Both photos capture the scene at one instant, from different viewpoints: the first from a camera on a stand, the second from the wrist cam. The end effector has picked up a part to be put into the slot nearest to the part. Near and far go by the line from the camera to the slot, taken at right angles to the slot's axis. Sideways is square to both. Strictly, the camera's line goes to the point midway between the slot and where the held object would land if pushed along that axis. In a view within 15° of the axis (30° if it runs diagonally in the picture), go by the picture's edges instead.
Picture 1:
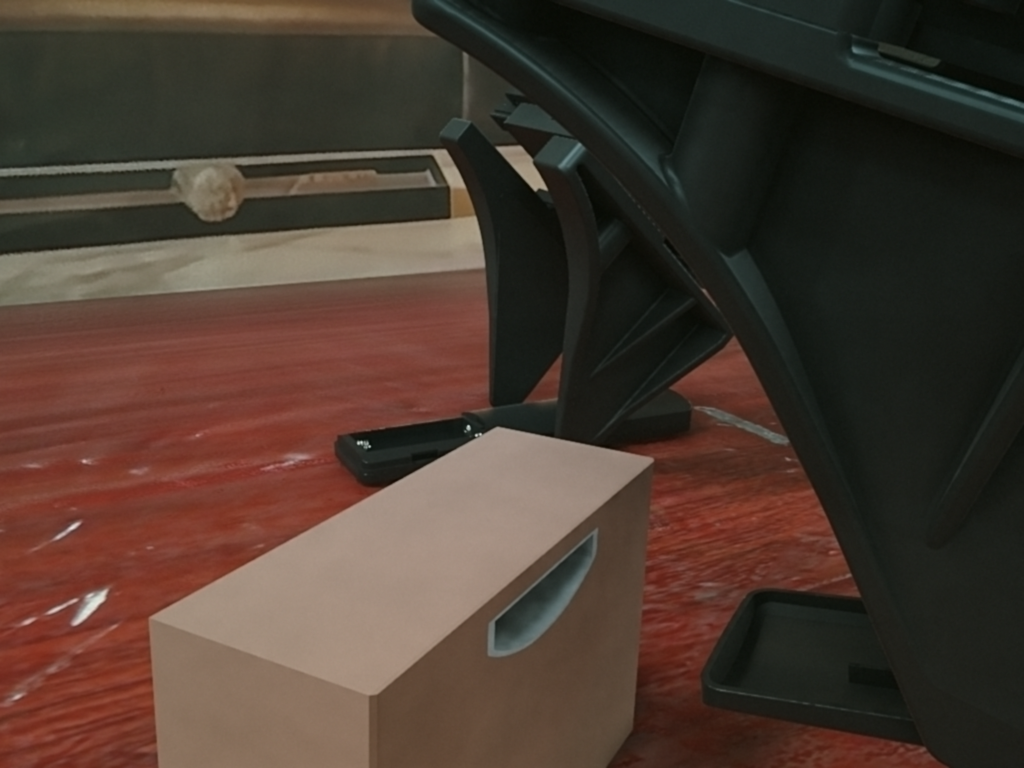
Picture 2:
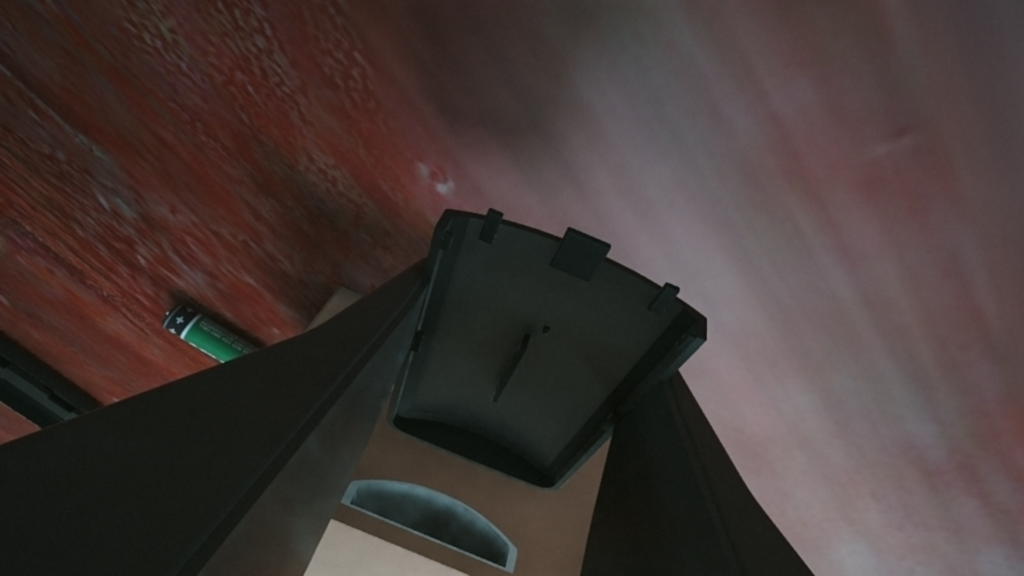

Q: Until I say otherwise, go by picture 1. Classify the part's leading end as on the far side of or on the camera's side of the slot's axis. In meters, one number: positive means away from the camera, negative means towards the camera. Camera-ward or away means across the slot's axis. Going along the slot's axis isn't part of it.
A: 0.0005
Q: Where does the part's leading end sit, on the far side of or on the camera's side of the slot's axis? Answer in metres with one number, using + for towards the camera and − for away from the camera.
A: -0.0005
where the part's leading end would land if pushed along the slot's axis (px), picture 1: (548, 602)
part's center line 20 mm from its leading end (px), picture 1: (854, 670)
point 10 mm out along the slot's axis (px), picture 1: (600, 615)
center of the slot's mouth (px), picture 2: (435, 515)
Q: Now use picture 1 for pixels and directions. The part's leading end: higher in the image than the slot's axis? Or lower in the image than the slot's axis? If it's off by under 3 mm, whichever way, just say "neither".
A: neither
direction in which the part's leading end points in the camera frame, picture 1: [-0.90, -0.03, 0.44]
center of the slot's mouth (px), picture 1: (547, 600)
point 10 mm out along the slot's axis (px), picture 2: (446, 496)
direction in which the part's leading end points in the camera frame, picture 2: [-0.29, 0.63, 0.73]
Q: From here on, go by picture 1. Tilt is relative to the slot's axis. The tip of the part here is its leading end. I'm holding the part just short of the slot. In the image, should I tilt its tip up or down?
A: Up
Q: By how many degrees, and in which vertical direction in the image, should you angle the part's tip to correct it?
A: 7° up
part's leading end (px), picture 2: (474, 445)
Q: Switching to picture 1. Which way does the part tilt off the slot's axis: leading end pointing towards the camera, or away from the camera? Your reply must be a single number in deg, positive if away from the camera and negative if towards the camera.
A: 2
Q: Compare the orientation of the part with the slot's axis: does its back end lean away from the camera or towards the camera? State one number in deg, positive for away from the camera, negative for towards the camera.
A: -2
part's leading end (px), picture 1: (723, 651)
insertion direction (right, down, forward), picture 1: [-0.89, -0.16, 0.44]
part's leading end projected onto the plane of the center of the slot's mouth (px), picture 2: (435, 512)
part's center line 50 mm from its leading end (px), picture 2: (560, 293)
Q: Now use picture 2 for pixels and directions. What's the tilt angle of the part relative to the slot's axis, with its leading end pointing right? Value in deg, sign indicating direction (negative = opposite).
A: 0
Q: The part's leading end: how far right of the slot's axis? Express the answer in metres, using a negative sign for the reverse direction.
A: -0.0003
